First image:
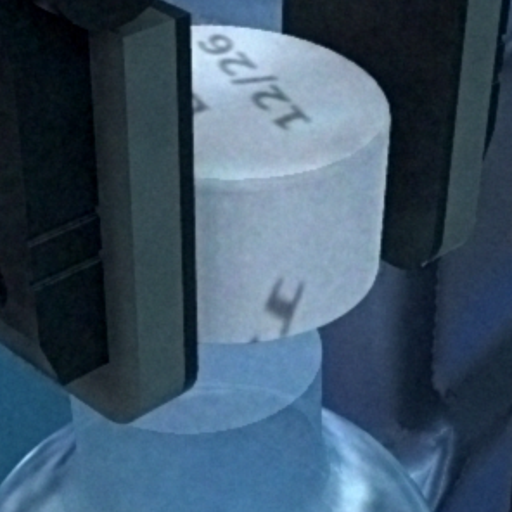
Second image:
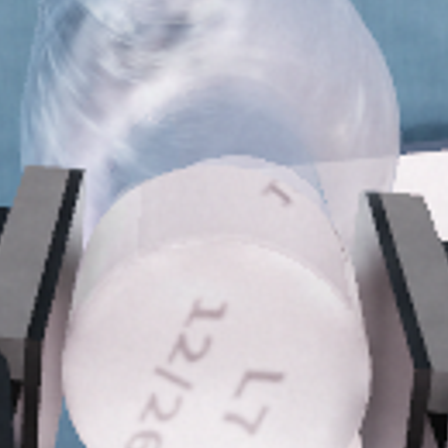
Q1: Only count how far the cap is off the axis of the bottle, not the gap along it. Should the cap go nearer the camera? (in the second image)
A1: No
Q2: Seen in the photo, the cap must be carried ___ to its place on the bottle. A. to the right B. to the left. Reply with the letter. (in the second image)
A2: A
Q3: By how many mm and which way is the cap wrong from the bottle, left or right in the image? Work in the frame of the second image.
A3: 2.8 mm left
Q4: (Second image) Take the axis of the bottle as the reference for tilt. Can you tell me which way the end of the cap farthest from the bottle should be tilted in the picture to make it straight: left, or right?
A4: Right
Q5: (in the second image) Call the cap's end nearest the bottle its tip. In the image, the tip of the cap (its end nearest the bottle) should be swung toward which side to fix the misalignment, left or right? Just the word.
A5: left
